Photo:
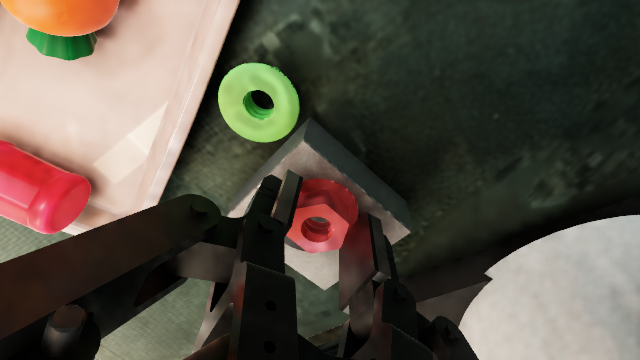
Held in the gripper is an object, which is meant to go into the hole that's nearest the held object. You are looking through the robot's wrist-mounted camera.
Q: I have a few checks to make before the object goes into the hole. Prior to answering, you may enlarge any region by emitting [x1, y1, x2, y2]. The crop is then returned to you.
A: [200, 100, 430, 330]
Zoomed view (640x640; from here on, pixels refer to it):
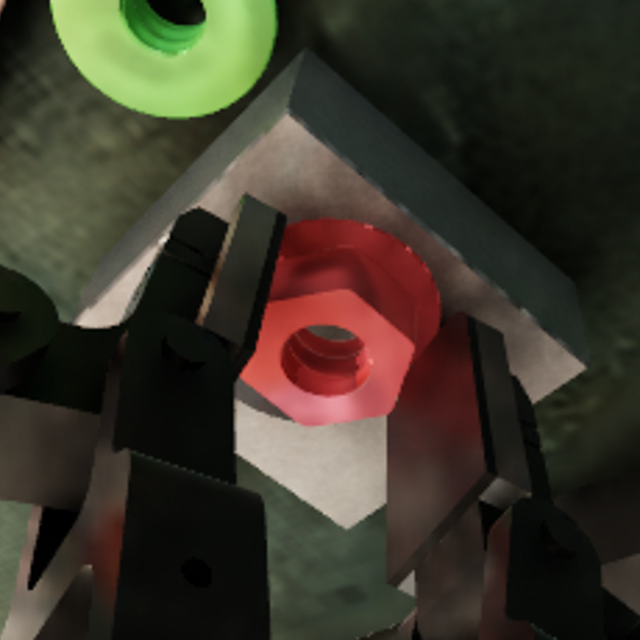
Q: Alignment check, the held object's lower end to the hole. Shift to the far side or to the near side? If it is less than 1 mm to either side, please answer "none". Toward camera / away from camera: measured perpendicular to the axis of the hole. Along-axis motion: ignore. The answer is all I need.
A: far side
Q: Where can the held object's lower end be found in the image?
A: [333, 308]
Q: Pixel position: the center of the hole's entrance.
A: [308, 334]
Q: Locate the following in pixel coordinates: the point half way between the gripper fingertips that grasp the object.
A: [338, 331]
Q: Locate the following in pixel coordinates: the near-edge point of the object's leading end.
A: [349, 218]
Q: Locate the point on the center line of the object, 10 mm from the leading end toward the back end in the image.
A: [327, 348]
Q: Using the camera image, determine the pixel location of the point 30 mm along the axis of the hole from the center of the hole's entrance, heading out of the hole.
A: [282, 473]
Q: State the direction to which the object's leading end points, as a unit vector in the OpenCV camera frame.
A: [0.09, -0.51, 0.86]
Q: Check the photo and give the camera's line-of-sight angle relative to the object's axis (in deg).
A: 36 deg
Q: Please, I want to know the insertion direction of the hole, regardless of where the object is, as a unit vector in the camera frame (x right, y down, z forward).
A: [0.09, -0.53, 0.84]
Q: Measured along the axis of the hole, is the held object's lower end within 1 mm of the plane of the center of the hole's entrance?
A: yes
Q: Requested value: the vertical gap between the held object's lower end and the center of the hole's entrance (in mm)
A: 1 mm
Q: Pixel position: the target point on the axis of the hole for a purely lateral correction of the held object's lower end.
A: [308, 337]
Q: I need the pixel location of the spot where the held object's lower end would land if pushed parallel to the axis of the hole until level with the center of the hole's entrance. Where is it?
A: [334, 304]
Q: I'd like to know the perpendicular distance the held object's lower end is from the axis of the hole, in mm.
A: 7 mm
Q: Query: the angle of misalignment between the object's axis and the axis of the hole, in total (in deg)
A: 2 deg
